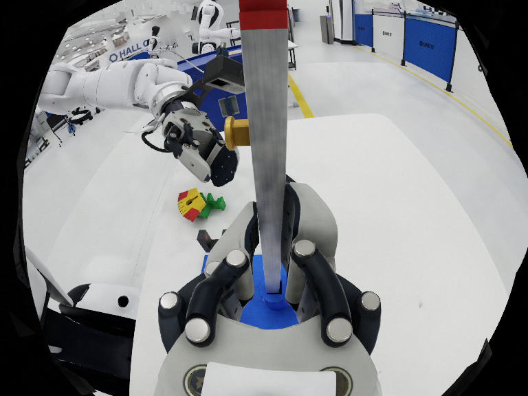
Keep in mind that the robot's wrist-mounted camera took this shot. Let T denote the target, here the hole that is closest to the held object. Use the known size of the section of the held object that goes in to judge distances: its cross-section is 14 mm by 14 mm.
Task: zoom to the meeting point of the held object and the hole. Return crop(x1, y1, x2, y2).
crop(230, 230, 330, 330)
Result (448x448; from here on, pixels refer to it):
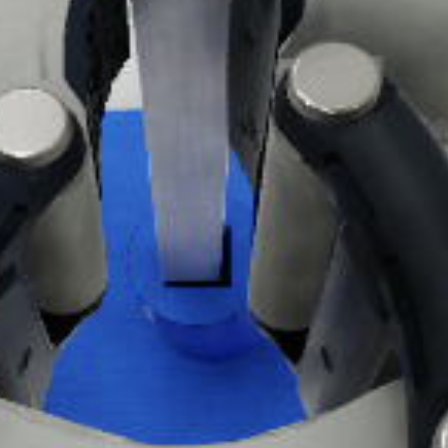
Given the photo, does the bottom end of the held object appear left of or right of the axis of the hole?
Left
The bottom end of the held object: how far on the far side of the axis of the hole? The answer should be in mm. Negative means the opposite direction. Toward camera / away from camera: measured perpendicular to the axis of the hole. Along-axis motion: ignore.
0.5
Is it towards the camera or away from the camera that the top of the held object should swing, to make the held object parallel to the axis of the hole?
Away
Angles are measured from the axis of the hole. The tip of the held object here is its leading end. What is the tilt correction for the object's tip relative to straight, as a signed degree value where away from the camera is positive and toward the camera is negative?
-4°
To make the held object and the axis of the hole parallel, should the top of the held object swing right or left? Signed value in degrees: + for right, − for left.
-5
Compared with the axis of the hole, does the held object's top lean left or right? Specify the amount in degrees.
Right, 5°
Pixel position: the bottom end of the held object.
(190, 254)
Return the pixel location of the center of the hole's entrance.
(198, 257)
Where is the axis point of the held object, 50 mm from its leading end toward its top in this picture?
(188, 178)
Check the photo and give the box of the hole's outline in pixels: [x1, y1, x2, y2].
[166, 228, 229, 286]
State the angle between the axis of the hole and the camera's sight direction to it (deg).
20°
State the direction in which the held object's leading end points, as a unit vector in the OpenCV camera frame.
[0.04, 0.66, 0.75]
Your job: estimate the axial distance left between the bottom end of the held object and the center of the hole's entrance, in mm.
2.3 mm
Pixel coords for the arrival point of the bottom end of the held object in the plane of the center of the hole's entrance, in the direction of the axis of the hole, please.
(191, 257)
